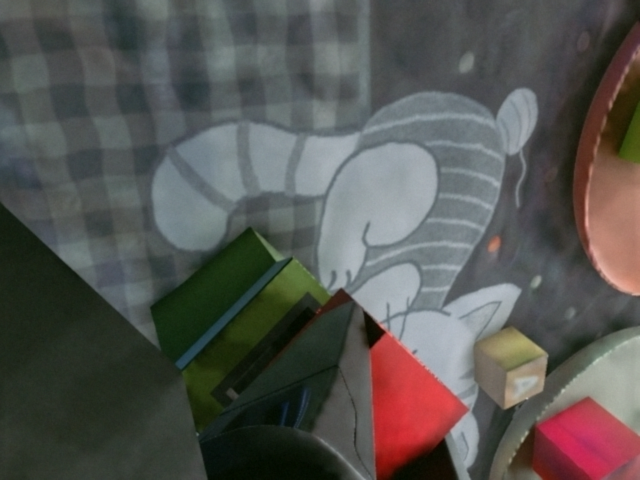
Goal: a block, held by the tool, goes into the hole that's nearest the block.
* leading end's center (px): [339, 361]
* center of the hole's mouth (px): [308, 388]
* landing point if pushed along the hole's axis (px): [331, 356]
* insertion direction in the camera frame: [-0.21, 0.08, 0.97]
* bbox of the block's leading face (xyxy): [261, 286, 411, 431]
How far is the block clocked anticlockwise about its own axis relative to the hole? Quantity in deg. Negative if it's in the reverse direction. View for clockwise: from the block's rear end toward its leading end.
4
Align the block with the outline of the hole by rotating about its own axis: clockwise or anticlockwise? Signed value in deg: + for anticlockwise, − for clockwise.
-4
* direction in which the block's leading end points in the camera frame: [-0.28, -0.23, 0.93]
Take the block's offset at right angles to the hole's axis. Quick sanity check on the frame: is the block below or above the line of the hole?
Above
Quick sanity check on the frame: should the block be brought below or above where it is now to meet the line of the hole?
Below
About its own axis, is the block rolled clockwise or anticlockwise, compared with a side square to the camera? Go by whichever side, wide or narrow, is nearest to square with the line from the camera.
anticlockwise
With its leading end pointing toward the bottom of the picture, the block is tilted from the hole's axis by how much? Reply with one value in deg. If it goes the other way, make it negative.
-18
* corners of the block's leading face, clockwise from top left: [340, 286], [411, 352], [338, 431], [261, 371]
